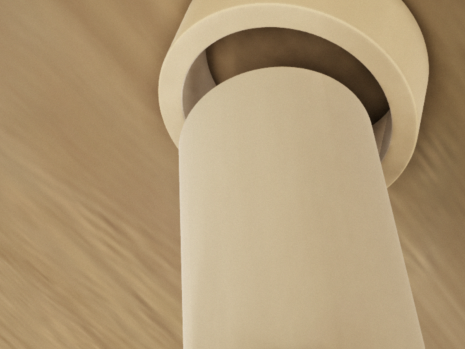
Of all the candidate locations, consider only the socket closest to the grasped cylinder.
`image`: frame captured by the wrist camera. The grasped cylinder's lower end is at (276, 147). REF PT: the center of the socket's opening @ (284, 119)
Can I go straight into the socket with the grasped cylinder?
Not yet. Swing the grasped cylinder's tail end 16° left and 6° away from the camera, pivoting on its leading end. Then slide it straight in.
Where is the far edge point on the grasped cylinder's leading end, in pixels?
(256, 217)
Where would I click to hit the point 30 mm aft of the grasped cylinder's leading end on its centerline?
(295, 296)
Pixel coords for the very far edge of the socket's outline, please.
(262, 191)
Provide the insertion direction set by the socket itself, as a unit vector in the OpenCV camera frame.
[0.22, -0.74, 0.64]
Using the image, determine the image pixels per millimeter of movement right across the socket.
6.5
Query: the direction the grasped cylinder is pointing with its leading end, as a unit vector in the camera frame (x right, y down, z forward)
[-0.07, -0.72, 0.69]
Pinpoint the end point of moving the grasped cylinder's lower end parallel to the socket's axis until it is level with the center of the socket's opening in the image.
(284, 119)
